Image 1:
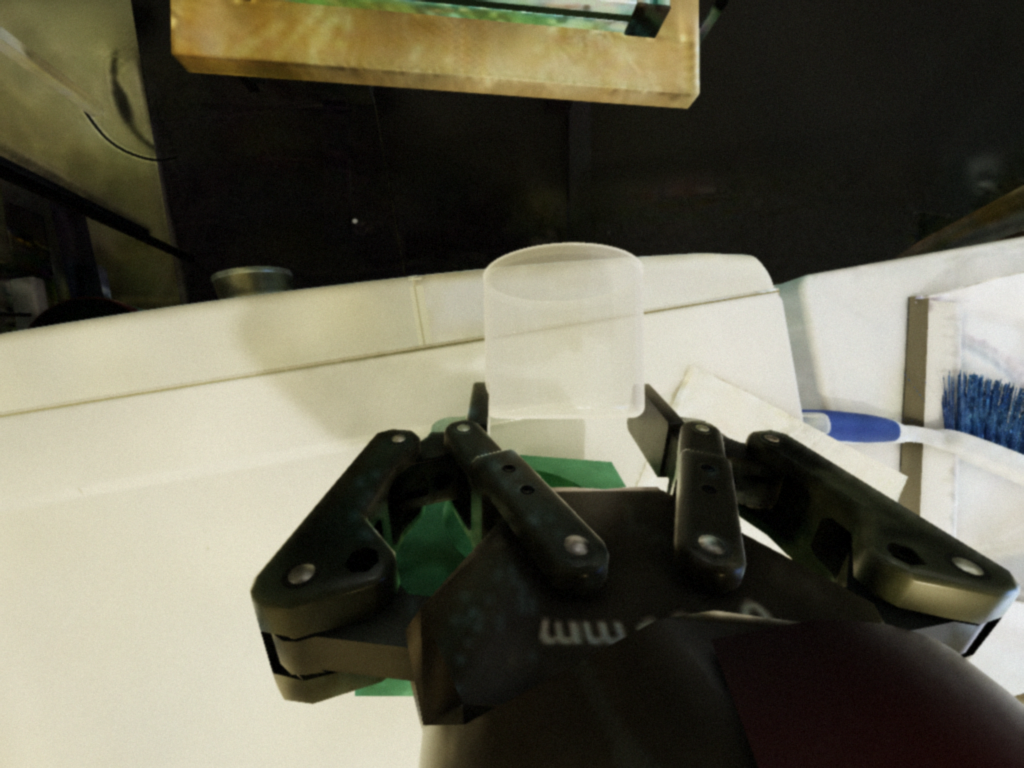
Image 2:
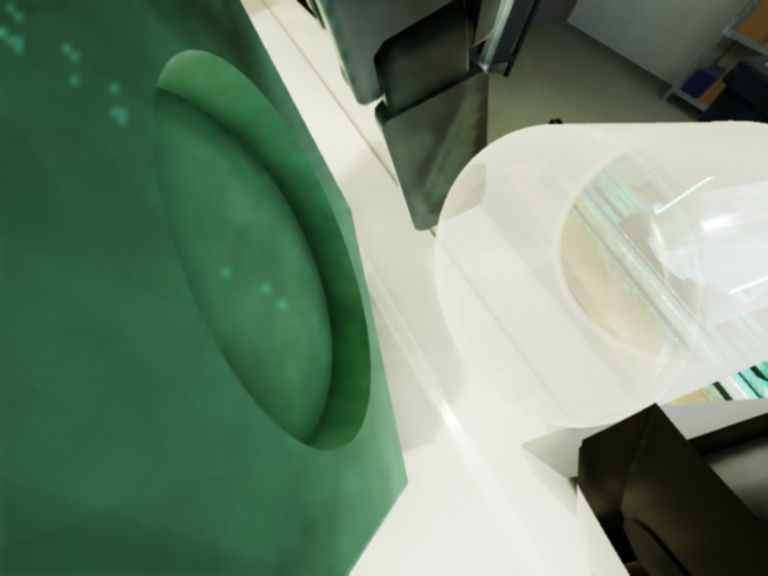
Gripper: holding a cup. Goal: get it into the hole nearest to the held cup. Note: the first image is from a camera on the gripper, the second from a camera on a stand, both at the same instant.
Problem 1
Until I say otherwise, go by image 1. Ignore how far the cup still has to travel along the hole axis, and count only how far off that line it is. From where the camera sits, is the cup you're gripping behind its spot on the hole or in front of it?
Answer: Behind
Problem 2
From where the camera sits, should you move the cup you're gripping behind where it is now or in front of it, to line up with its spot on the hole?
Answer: In front
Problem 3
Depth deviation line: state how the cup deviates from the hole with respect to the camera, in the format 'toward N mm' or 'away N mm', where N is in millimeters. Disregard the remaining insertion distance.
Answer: away 18.2 mm
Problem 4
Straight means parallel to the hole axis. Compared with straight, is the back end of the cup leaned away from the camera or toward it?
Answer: Away from the camera
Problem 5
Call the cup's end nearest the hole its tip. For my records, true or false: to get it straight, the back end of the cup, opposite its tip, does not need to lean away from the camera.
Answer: True
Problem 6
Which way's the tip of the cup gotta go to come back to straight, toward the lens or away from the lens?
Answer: Away
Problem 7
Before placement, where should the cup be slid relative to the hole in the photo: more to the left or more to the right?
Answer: It should be slid more to the left.
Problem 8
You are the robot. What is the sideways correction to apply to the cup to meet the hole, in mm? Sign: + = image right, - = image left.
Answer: -5.5 mm
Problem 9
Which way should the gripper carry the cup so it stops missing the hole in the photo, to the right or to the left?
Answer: It should carry it to the left.
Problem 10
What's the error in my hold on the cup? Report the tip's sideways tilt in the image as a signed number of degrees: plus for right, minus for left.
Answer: 11°
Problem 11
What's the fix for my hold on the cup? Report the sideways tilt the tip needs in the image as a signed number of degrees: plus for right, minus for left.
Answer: -11°
